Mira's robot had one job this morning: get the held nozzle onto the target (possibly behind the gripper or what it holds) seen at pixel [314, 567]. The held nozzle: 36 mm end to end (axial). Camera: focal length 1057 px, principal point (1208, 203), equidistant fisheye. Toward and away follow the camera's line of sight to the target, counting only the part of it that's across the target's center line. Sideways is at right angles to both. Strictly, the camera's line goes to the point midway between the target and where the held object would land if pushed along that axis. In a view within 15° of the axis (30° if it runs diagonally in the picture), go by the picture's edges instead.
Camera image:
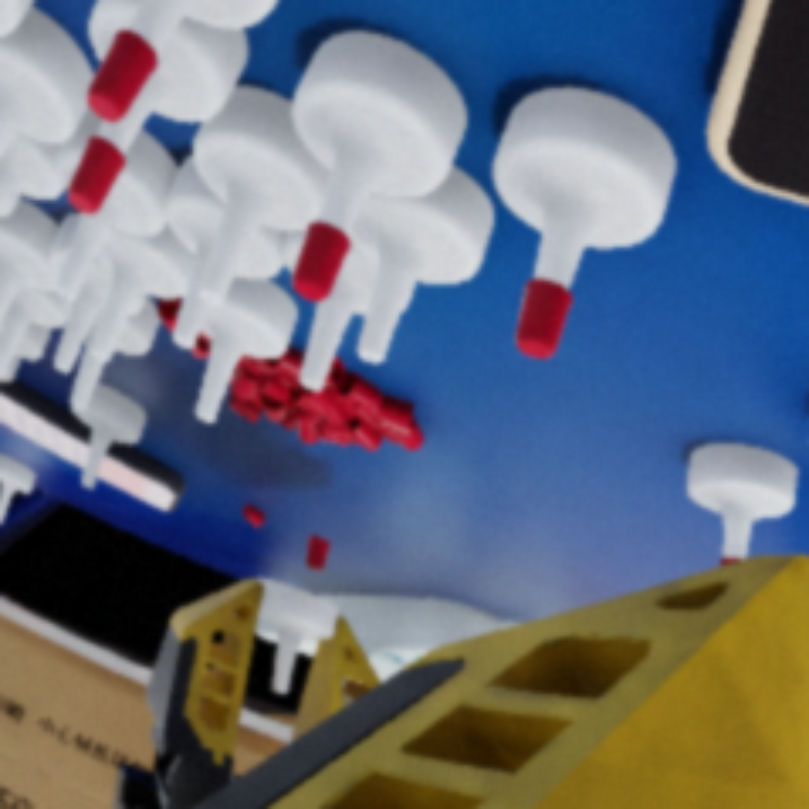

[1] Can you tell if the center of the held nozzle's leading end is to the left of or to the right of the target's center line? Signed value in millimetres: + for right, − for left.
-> -4.1
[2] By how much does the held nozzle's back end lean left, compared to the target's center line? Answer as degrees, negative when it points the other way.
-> 1
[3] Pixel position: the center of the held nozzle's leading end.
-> (297, 593)
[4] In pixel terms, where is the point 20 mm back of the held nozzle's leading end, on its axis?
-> (287, 648)
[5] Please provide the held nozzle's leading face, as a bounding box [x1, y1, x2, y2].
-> [257, 577, 338, 609]
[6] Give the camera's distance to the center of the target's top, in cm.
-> 41.8 cm
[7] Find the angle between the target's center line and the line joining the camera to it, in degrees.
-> 80 degrees
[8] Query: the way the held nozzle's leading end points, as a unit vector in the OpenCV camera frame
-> [-0.05, -0.82, 0.58]
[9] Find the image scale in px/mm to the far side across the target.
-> 0.5
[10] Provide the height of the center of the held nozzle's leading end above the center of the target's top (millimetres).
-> 10.7 mm
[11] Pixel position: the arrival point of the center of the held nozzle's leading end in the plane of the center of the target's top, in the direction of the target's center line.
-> (303, 565)
